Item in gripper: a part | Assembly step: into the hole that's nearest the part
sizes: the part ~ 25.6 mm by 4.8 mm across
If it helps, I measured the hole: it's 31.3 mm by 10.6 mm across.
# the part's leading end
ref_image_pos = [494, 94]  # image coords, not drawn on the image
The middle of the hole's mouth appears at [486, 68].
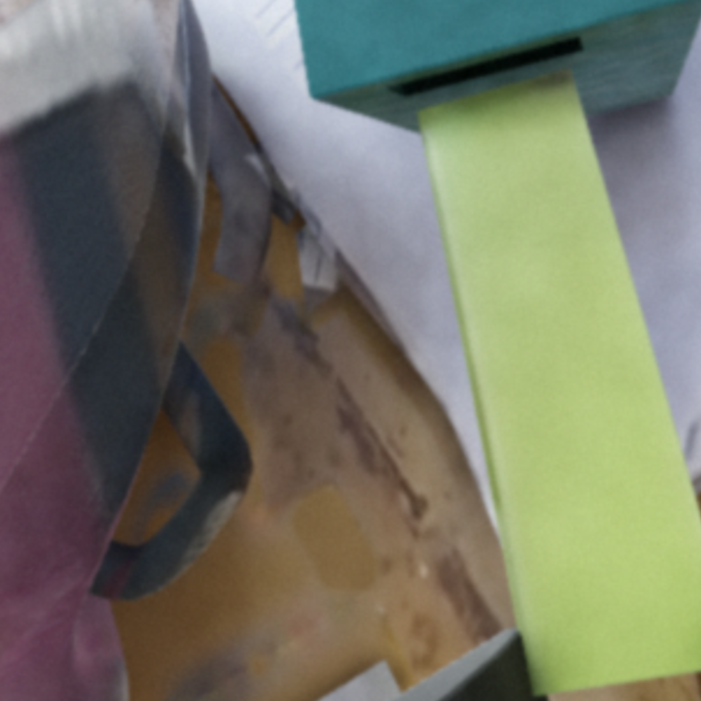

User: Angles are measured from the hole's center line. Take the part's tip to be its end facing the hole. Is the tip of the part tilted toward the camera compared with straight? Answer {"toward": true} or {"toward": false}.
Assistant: {"toward": false}
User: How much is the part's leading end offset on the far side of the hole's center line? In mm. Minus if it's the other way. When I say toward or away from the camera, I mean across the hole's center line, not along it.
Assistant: +2.0
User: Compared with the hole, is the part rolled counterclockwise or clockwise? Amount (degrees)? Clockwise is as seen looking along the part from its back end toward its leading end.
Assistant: 2° clockwise
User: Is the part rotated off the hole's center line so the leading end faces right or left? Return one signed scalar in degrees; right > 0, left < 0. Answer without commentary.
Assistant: -1
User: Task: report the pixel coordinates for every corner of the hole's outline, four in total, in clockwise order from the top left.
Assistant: [384, 87], [579, 36], [583, 50], [404, 97]
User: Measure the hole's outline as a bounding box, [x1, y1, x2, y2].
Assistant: [384, 36, 583, 97]
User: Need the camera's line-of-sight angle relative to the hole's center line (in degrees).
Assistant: 78
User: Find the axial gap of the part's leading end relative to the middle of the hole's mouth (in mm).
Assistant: 4.0
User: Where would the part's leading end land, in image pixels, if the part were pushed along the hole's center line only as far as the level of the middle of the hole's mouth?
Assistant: [489, 70]
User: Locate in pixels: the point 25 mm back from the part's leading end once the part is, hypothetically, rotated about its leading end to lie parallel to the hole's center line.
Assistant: [531, 250]
